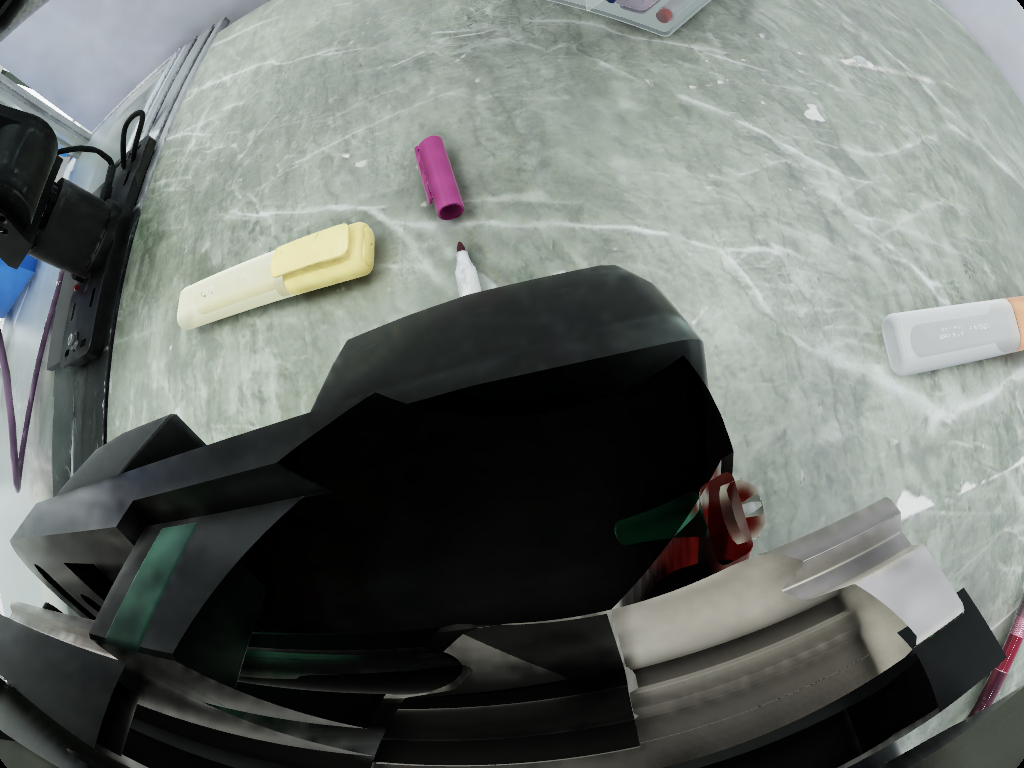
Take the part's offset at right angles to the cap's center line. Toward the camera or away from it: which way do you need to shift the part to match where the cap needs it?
Toward

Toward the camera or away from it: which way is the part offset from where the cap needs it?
Away

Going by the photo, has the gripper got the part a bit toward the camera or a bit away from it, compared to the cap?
A bit away from the camera, 3.1 mm.

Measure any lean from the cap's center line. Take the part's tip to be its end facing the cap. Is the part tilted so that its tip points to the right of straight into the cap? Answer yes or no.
yes

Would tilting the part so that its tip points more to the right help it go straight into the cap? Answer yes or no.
no

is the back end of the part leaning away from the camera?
no

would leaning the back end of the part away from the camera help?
yes
